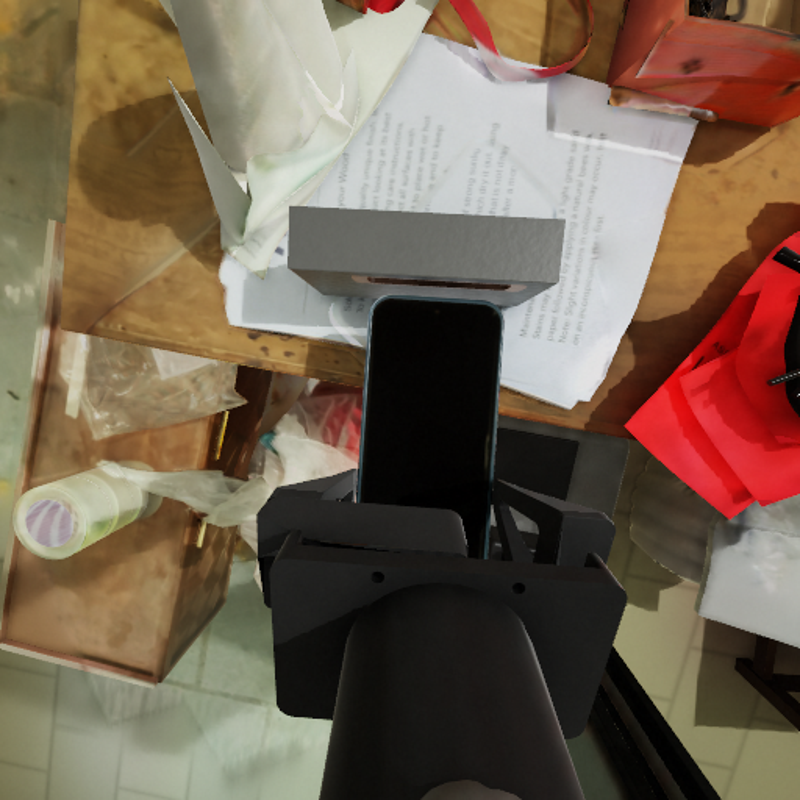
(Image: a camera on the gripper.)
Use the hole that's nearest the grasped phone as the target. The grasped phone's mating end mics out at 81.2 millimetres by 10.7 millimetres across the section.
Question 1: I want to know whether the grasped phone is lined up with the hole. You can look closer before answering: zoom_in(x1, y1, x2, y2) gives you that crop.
zoom_in(310, 240, 670, 600)
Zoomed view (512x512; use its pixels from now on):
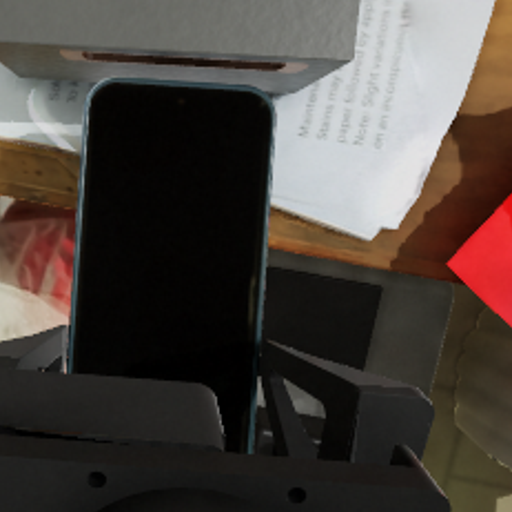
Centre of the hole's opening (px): (182, 61)
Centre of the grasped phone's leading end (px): (181, 82)
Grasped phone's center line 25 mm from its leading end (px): (177, 141)
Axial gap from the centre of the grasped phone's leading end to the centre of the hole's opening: 0.9 cm
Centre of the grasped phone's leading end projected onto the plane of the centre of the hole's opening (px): (182, 61)
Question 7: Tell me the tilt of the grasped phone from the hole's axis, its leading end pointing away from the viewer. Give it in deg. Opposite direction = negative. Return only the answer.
5
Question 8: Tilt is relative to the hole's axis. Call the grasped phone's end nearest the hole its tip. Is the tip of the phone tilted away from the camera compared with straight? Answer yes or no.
yes
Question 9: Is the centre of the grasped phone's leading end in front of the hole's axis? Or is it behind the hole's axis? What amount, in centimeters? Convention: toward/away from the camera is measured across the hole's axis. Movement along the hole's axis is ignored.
Can't tell exactly from this view: probably between 1.1 cm in front and 0.5 cm behind. I'd look again from closer, or from another side.
